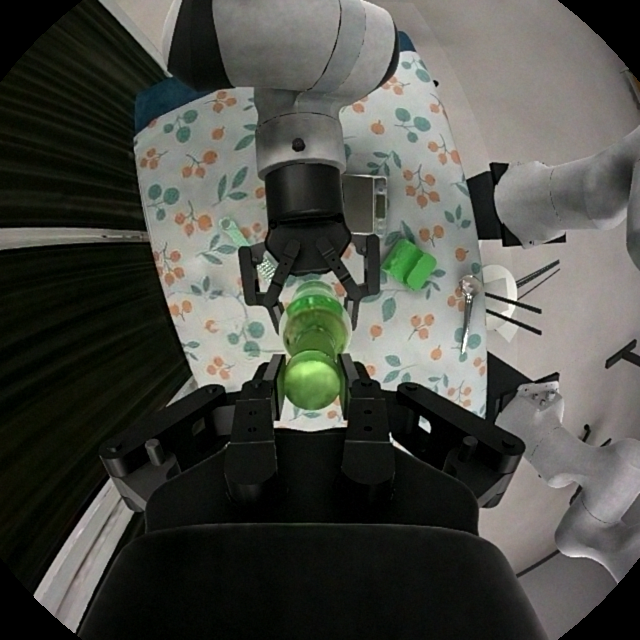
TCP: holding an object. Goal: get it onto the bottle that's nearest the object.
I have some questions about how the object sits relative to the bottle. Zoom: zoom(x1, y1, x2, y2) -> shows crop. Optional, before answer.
zoom(260, 310, 360, 410)
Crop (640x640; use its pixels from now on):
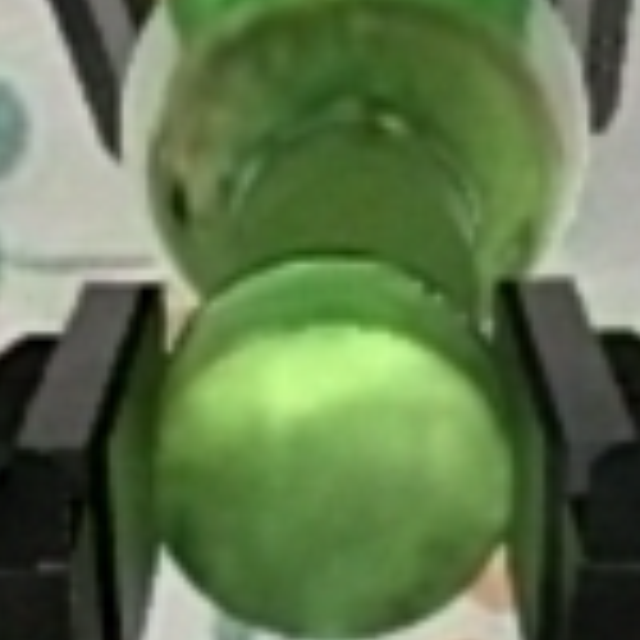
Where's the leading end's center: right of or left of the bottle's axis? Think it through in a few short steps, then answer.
Leading end at (331, 406), bottle at (357, 291)
Gap along the axis ≈ 27.6 mm
Pushed straight on, it lands at (335, 293)
Its miss has a component of 22.5 px left
Scale that way ≈ 9.69 px/mm
Offset = 22.5 / 9.69 = 2.3 mm
Answer: left
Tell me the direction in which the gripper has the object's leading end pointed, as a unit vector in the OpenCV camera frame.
[-0.03, -0.24, 0.97]
